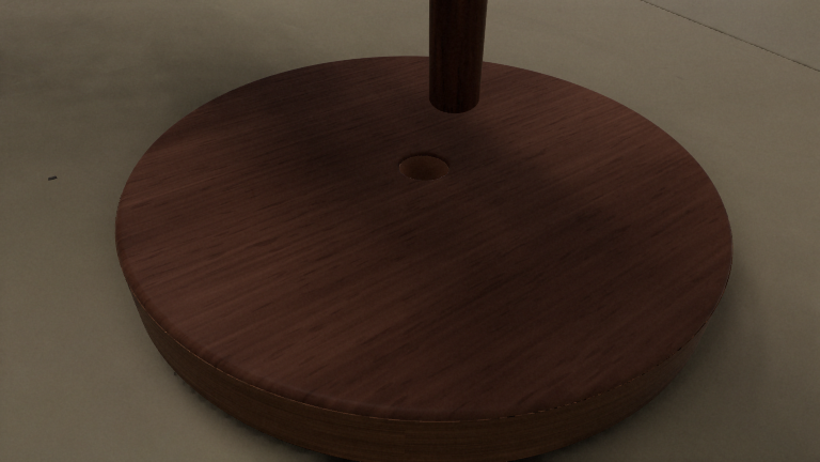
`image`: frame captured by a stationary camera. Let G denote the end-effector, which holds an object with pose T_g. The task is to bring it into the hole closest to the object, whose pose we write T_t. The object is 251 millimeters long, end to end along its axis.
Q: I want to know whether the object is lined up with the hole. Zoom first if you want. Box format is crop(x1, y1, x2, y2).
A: crop(320, 0, 570, 250)
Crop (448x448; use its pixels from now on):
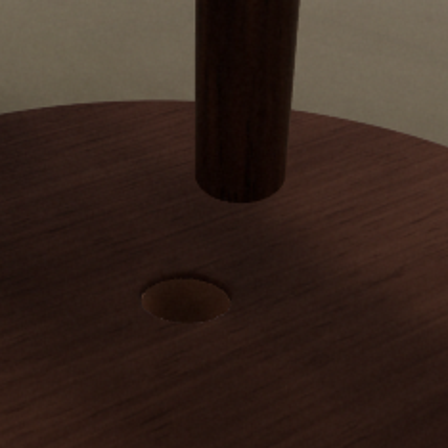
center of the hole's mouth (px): (185, 295)
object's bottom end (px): (239, 178)
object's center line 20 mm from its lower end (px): (245, 36)
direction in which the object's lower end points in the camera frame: [0.02, 0.67, 0.75]
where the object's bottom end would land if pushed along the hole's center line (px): (231, 288)
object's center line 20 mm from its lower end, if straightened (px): (251, 25)

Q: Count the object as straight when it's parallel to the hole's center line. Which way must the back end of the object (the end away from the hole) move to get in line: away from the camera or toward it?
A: Away from the camera

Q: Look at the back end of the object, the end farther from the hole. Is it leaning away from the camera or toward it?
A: Toward it

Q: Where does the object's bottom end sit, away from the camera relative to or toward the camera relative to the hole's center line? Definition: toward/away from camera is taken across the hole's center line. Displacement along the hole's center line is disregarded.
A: away

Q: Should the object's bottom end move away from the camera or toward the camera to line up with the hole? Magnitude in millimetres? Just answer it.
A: toward, 2.6 mm
